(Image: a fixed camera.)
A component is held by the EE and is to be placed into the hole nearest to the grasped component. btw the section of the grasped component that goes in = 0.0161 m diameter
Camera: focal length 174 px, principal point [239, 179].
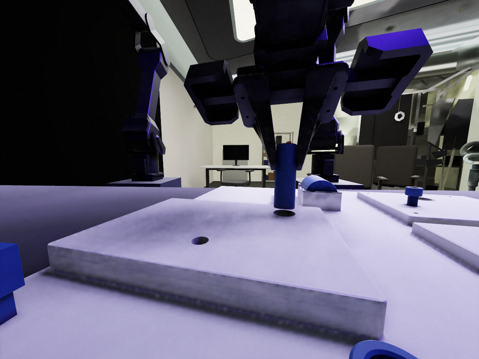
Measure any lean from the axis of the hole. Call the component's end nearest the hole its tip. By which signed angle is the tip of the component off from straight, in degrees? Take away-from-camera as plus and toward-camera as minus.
-8°
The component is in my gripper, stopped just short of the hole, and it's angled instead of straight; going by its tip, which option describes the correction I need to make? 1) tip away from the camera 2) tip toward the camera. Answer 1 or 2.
1
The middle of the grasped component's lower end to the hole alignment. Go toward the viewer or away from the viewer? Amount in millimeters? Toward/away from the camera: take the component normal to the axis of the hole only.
Unclear from this view: probably between 4.0 mm toward and 7.0 mm away. A closer look or another angle would help.
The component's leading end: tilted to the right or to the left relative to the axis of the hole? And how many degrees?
0°
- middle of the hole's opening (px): [284, 212]
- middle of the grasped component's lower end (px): [283, 208]
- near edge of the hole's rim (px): [284, 216]
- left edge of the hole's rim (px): [273, 212]
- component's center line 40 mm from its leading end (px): [286, 157]
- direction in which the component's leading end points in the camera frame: [-0.04, 1.00, -0.01]
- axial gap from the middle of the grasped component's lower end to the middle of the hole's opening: 4.4 mm
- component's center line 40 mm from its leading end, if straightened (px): [285, 156]
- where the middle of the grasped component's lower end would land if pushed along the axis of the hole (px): [283, 213]
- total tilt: 8°
